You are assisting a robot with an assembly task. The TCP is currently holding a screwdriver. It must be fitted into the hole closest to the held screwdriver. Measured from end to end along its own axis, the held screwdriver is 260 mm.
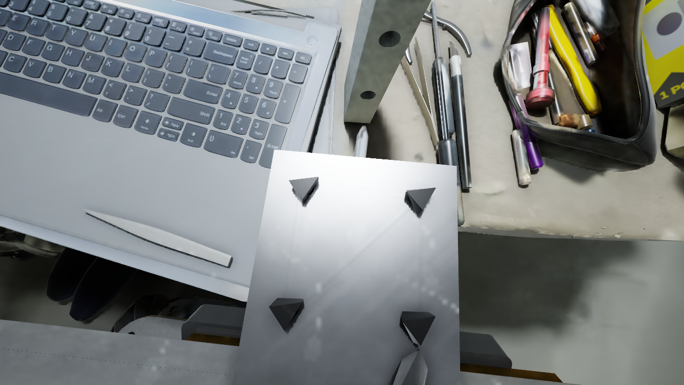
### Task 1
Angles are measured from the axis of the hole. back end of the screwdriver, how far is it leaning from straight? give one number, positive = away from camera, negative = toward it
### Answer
-15°

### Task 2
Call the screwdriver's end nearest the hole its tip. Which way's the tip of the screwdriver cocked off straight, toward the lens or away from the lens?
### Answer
Away

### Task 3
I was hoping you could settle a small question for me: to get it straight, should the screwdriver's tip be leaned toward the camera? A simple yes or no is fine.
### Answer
Yes

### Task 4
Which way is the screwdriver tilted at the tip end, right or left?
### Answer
Right

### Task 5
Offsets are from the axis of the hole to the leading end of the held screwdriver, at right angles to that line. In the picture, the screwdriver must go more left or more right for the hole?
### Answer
More right

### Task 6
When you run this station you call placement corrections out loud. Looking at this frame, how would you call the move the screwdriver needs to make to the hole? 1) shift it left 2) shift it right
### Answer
2
